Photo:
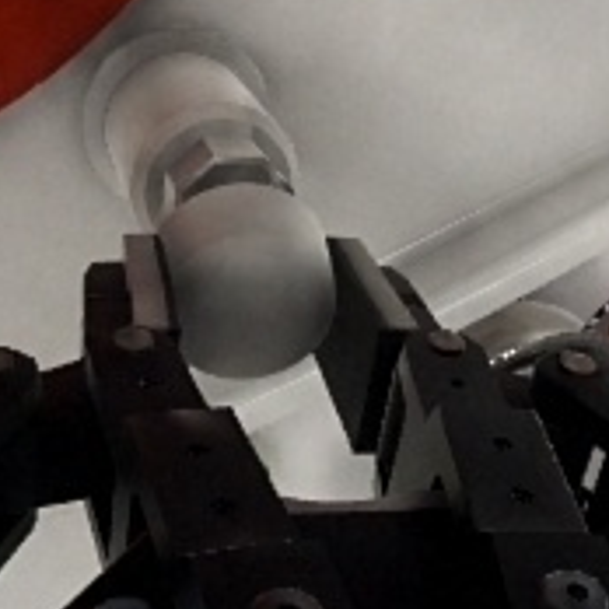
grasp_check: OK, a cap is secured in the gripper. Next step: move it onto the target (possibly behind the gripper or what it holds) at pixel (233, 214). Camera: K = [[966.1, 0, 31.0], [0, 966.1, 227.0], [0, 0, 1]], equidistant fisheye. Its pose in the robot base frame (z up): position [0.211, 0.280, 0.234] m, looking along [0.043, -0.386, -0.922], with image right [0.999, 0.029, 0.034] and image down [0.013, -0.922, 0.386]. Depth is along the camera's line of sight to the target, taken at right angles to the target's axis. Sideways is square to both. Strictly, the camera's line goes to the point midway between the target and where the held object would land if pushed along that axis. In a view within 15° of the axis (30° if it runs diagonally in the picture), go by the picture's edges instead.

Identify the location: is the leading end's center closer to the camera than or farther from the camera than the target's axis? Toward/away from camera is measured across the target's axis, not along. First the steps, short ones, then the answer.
Leading end at (238, 263), target at (233, 214)
Gap along the axis ≈ 24.8 mm
Pushed straight on, it lands at (209, 210)
Its miss has a component of 15.4 px closer to the camera
Scale that way ≈ 4.53 px/mm
Offset = 15.4 / 4.53 = 3.4 mm
Answer: closer

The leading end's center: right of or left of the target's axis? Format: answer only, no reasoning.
left

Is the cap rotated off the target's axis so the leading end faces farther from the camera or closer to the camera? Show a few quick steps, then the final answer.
If it were straight, the cap would be seen about 29° from end-on
It's seen about 35° from end-on
Its tail end leans 35 - 29 = 6° farther from the camera, so its leading end points closer to the camera
Answer: closer

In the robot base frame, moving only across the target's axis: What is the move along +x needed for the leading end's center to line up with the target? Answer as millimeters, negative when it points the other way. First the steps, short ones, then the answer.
Move right ≈ 3.8 mm, along [0.83, 0.55, 0.00]
Move farther from the camera ≈ 3.4 mm, along [0.55, -0.83, 0.00]
x: 3.8 × 0.83 + 3.4 × 0.55 = 5.0 mm
Answer: 5.0

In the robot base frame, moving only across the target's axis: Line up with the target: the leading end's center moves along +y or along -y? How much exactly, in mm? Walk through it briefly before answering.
Move right ≈ 3.8 mm, along [0.83, 0.55, 0.00]
Move farther from the camera ≈ 3.4 mm, along [0.55, -0.83, 0.00]
y: 3.8 × 0.55 + 3.4 × -0.83 = -0.7 mm
Answer: 0.7 mm -y

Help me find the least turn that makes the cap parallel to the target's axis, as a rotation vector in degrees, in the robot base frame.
[-9, 4, 0]

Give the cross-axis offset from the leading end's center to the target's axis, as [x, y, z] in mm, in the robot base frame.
[5.0, -0.8, 0.0]

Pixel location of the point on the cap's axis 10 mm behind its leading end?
(246, 296)

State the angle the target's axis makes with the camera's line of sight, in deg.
26

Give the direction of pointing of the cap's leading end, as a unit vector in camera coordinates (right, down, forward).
[0.04, -0.53, 0.85]

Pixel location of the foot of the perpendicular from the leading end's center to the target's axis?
(264, 267)

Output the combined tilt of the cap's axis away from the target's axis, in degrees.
10
